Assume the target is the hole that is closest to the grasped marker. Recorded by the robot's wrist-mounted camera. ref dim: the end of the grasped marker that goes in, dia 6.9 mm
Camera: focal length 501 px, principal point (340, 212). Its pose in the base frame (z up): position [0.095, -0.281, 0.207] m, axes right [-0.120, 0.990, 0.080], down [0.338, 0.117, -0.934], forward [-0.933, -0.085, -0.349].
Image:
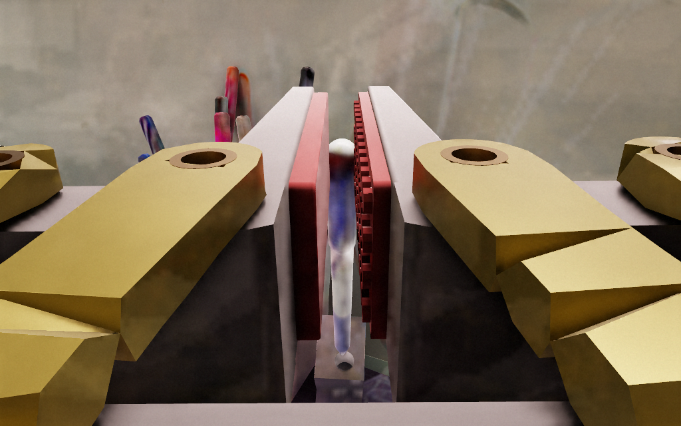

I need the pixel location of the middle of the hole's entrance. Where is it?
(344, 360)
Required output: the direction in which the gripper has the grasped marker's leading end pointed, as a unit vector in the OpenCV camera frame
[0.00, 0.54, 0.84]
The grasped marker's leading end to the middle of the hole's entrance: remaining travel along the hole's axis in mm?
30.7 mm
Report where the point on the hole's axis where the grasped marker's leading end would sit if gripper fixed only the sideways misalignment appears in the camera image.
(344, 343)
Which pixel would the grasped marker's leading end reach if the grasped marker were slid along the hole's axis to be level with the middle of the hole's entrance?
(342, 370)
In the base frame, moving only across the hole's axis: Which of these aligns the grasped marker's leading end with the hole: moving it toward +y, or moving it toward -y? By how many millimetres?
+y, 0.1 mm
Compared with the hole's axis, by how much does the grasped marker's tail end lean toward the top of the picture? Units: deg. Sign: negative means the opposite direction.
+1
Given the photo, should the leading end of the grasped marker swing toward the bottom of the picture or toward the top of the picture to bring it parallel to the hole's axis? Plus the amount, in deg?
Up, 1 degree
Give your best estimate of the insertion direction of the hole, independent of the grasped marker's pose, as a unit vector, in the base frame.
[-0.62, 0.00, -0.78]
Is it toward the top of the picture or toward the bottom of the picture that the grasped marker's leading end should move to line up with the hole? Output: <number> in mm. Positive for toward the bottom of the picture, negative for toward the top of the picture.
-4.9
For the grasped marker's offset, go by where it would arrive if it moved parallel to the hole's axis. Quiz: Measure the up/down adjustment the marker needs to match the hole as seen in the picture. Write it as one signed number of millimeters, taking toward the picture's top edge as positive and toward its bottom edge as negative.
+4.9 mm
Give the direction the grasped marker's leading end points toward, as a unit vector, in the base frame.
[-0.61, -0.01, -0.79]
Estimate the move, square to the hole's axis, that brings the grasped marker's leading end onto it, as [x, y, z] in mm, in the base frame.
[-3.9, 0.1, 3.1]
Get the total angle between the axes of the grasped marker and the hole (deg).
1 degree
